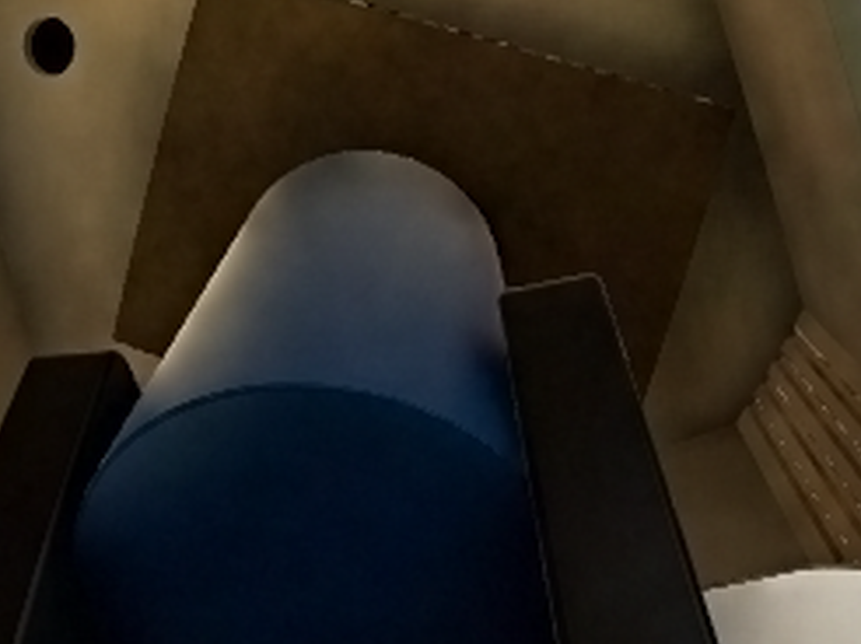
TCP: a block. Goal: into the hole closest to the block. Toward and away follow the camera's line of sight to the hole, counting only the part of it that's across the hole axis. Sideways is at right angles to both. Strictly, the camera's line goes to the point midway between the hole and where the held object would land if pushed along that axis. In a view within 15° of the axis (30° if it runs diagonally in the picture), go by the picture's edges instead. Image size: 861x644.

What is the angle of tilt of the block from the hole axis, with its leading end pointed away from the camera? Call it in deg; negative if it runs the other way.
-2
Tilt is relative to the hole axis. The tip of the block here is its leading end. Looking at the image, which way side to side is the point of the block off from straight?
Left
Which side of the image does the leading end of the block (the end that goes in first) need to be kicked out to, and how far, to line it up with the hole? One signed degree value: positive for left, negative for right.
-7°
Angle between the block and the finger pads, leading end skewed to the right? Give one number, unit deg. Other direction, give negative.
-1
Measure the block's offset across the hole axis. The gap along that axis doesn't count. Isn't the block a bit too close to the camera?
Yes
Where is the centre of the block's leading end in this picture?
(366, 277)
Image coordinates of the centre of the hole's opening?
(387, 275)
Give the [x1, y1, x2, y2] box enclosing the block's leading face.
[237, 150, 498, 394]
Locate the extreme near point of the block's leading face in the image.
(428, 165)
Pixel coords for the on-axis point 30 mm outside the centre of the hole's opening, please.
(351, 343)
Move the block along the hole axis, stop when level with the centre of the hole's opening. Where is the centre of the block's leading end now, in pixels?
(394, 232)
